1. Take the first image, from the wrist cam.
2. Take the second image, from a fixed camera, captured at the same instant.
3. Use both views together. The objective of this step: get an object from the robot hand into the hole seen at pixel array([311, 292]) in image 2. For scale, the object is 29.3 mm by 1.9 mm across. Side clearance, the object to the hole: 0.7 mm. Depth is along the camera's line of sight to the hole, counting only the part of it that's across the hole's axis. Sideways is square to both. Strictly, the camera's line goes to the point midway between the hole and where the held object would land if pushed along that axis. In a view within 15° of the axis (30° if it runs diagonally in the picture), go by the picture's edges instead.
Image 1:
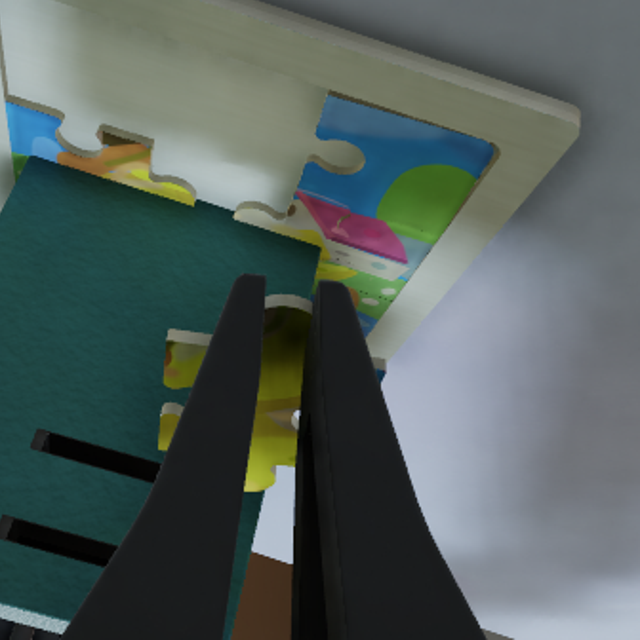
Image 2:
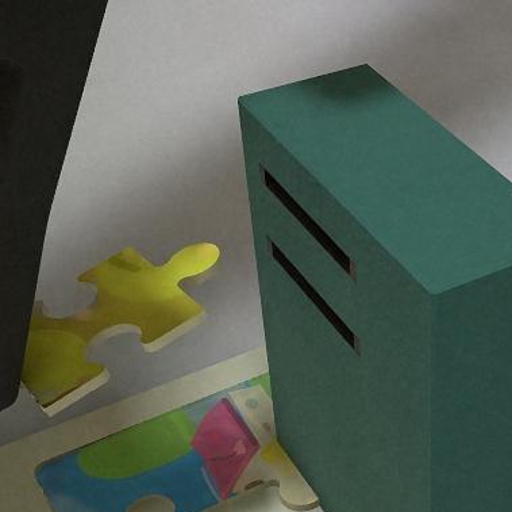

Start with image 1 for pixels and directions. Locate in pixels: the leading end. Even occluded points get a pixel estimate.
[243, 485]
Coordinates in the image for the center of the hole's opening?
[130, 465]
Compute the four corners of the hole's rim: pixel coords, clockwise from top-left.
[48, 432], [216, 480], [211, 499], [40, 450]
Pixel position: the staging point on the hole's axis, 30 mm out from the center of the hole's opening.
[143, 410]
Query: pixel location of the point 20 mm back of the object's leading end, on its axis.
[259, 425]
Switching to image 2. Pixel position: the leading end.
[218, 250]
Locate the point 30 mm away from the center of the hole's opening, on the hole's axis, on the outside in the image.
[141, 353]
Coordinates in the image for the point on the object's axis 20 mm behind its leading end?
[118, 309]
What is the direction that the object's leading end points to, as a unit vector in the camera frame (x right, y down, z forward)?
[0.74, -0.52, 0.42]
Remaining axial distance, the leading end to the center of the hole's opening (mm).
8.6 mm
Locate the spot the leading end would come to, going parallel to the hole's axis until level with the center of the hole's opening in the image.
[262, 236]
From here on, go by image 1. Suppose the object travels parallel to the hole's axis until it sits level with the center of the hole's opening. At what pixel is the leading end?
[234, 497]
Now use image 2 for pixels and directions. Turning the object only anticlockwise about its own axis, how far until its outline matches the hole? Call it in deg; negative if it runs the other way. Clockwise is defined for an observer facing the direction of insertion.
-7
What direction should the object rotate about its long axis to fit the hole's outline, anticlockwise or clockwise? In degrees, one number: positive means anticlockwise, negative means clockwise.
-7
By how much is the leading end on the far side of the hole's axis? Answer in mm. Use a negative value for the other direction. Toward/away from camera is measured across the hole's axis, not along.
14.9
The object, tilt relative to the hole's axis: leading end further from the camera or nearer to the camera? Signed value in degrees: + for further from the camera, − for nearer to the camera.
-2
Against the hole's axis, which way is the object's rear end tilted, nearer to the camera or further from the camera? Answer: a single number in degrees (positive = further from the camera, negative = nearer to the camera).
2
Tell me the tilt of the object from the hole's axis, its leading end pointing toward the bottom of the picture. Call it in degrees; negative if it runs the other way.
-13
